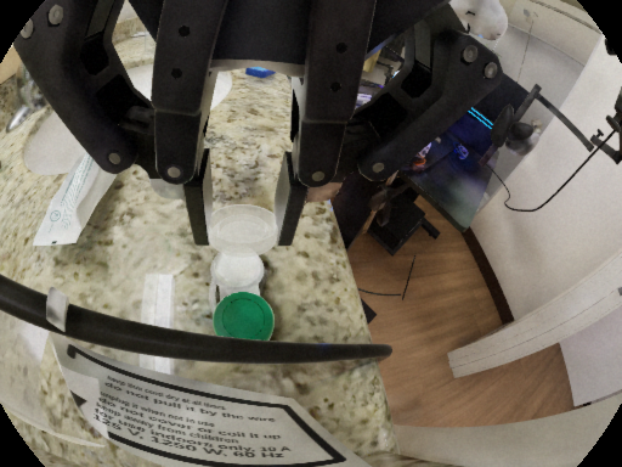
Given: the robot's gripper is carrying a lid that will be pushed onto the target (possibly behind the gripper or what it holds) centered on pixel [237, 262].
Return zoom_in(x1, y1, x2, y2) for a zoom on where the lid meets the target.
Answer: zoom_in(190, 190, 340, 340)
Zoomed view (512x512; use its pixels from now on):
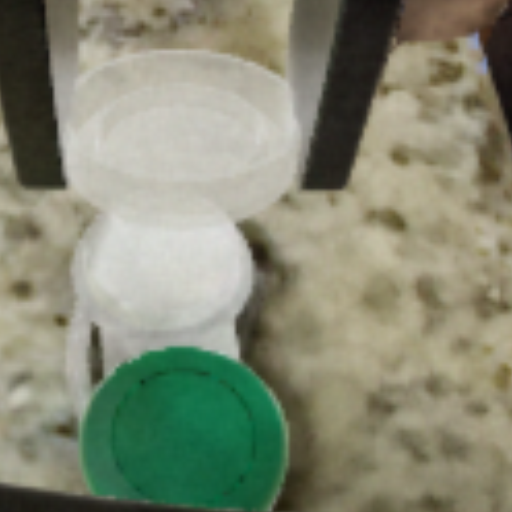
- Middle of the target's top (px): [162, 248]
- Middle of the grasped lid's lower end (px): [181, 153]
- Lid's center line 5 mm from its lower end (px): [182, 121]
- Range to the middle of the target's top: 14.2 cm
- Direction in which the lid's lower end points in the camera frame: [-0.18, 0.83, 0.53]
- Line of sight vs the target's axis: 29 degrees
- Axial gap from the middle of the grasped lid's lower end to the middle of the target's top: 35 mm
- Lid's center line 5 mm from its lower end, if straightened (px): [182, 130]
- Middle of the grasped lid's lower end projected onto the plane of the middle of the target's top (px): [177, 275]
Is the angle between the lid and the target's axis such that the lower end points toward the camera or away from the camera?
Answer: Toward
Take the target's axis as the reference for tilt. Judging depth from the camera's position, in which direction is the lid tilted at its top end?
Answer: Away from the camera's position
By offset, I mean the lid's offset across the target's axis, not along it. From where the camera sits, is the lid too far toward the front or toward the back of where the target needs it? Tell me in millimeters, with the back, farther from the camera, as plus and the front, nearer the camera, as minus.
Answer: -5 mm
